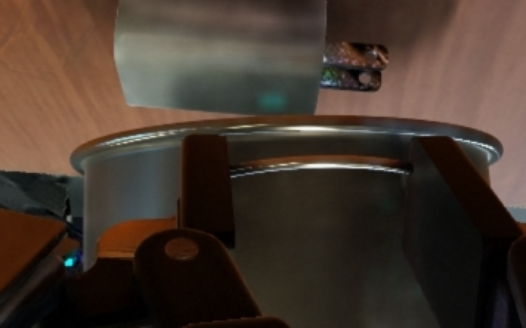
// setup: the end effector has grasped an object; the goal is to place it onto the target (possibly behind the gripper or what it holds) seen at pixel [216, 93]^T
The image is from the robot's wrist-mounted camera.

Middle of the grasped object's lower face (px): (279, 154)
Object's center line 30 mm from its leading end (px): (285, 289)
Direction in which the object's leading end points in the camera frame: [0.00, -0.96, 0.27]
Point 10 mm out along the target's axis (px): (212, 132)
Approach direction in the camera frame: [0.13, -0.89, 0.43]
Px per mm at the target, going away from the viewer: 1.6
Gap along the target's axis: 14.3 mm
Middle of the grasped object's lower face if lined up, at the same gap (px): (211, 150)
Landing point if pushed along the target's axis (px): (283, 97)
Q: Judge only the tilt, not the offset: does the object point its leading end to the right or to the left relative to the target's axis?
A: Left
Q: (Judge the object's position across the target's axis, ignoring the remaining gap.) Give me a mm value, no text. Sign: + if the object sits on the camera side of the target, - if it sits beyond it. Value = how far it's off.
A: 1.7
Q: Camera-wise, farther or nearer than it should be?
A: Nearer
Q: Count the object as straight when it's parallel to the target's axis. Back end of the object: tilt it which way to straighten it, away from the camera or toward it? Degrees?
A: Toward the camera, 11°
